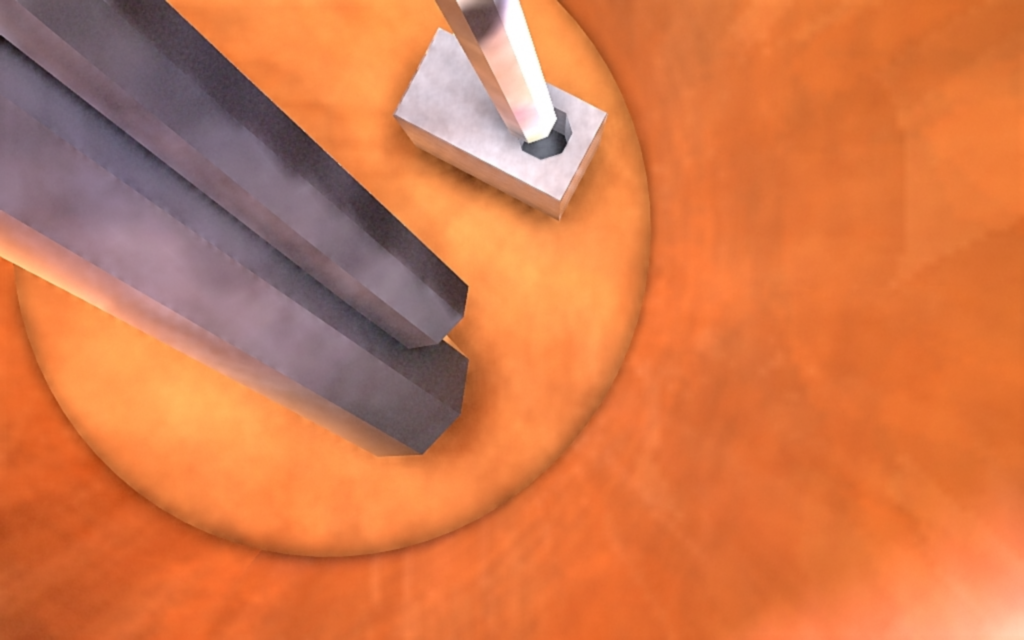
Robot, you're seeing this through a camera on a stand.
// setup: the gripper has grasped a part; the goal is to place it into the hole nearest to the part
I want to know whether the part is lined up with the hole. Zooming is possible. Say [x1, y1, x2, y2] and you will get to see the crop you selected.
[460, 30, 600, 170]
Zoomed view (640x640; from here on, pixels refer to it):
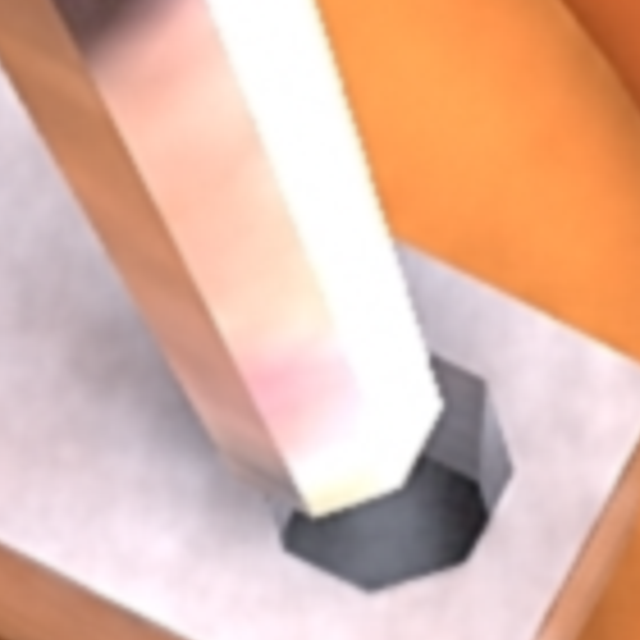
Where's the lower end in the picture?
(326, 402)
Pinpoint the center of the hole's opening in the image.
(384, 465)
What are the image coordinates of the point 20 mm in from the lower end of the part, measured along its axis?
(241, 244)
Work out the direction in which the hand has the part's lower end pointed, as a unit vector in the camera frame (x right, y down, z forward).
[0.19, 0.01, 0.98]
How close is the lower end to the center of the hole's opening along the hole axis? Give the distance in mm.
1.6 mm
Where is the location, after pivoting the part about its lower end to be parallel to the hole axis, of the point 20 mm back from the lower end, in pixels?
(312, 240)
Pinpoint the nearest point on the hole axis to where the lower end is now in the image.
(384, 455)
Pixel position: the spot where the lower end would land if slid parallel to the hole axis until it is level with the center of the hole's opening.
(327, 412)
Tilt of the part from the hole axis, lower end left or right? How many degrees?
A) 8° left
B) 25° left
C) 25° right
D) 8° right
D
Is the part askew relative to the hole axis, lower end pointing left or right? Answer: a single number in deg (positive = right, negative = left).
8
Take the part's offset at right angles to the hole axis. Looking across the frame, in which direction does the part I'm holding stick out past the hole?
To the left.
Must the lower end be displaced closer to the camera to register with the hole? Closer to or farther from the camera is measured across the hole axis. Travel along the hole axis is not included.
Yes
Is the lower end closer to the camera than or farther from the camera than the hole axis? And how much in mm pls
2.6 mm farther
